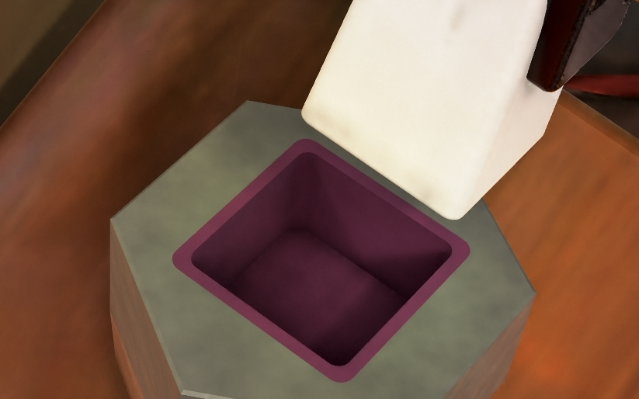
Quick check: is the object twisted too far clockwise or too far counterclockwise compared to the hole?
counterclockwise
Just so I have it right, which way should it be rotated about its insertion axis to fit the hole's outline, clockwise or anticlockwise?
Clockwise
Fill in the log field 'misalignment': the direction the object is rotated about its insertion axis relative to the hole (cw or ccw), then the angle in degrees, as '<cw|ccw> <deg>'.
ccw 2.4
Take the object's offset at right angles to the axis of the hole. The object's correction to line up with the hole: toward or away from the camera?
Toward
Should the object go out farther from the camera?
No
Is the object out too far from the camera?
Yes
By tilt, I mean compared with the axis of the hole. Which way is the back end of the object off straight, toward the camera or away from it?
Away from the camera, by 7.4°.
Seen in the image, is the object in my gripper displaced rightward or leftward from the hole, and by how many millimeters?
Rightward, 13.5 mm
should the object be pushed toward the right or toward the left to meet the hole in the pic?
toward the left
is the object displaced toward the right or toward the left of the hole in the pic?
toward the right
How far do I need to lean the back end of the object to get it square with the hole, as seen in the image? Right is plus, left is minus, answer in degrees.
-8.3°
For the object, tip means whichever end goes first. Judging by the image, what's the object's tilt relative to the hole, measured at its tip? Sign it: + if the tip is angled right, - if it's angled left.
-8.3°
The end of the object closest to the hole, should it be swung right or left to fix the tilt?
It should be swung right.
